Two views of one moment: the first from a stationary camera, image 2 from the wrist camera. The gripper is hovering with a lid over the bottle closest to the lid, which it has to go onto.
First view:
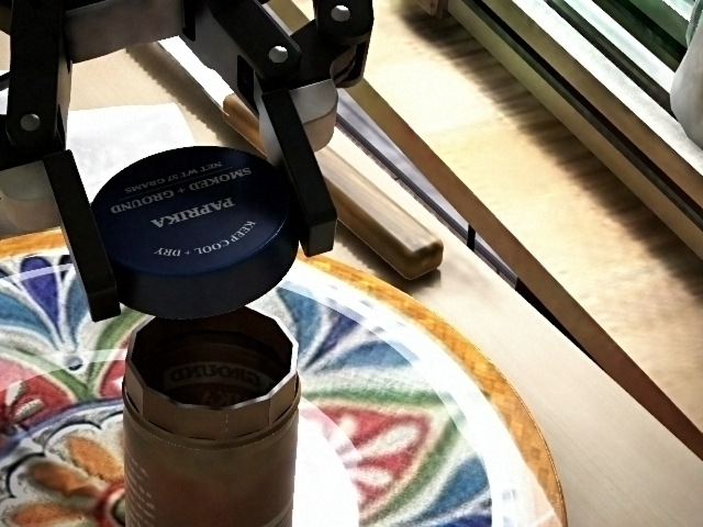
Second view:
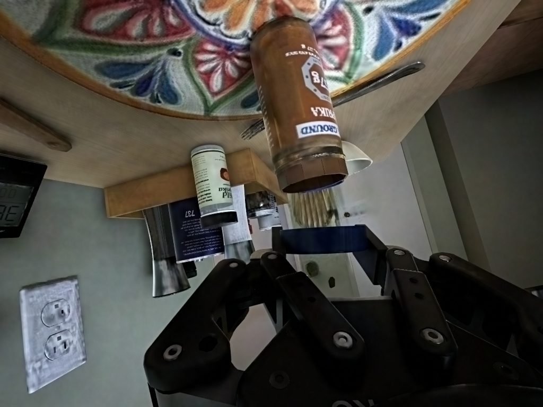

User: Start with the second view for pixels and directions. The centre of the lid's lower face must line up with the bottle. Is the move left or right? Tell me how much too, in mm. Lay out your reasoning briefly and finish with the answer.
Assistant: Leading end at (321, 228), bottle at (313, 184)
Gap along the axis ≈ 28.5 mm
Pushed straight on, it lands at (311, 183)
Its miss has a component of 1.7 px left
Scale that way ≈ 1.6 px/mm
Offset = 1.7 / 1.6 = 1.1 mm
Final answer: Right, 1.1 mm

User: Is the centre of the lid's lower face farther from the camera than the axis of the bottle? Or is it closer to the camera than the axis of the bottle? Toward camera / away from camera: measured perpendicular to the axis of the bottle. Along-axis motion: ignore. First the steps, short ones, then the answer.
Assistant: The second view: leading end at (321, 228), bottle at (313, 184)
The first view: leading end at (197, 248), bottle at (212, 351)
Let g be the gap along the axis, d the offset away from the second view's camera, and s the offset to the right in the second view
s ≈ -1.1 mm
In the second view it looks 26.8 mm out along the axis: 0.99 g + 0.17 d = 26.8
In the first view it looks 25.3 mm out along the axis: 0.75 g - 0.58 d + 0.33 s = 25.3
Solving: g = 28.4 mm, d = -7.6 mm
Final answer: Closer

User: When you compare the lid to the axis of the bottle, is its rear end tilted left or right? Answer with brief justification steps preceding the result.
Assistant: Leading end at (321, 228)
10 mm back along its center line: (322, 245)
If it were straight, that would be at (325, 244)
The difference has a component of 2.5 px left
At about 1.69 px/mm, that's 2.5 / 1.69 = 1.5 mm
Its rear end leans asin(1.5 / 10) = 9° that way, so its leading end points right
Final answer: Left

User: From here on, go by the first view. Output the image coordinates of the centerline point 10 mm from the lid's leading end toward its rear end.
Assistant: (191, 218)

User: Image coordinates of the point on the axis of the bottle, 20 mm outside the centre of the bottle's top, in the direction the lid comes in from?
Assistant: (214, 291)

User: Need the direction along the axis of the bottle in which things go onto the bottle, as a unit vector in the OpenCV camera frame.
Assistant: [-0.08, 0.78, 0.62]

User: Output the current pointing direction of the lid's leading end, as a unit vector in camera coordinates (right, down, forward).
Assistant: [0.07, 0.75, 0.66]

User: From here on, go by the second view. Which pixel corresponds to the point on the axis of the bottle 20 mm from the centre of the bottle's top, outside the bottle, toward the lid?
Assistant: (320, 214)

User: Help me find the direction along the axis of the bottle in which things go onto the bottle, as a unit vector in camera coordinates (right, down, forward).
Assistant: [-0.20, -0.97, 0.13]

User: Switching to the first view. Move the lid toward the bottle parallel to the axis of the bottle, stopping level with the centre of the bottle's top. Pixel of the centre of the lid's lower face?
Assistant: (195, 335)

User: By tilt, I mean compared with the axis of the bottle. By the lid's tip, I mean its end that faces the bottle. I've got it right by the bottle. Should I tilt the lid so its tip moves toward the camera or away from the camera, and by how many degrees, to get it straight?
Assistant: Tip toward the camera, 3°

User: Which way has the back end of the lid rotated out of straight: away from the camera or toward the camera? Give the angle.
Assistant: Toward the camera, 3°

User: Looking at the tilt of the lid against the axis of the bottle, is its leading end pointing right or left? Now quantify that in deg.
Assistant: Right, 8°

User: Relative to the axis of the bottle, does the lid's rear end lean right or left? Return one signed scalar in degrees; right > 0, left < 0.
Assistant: -8
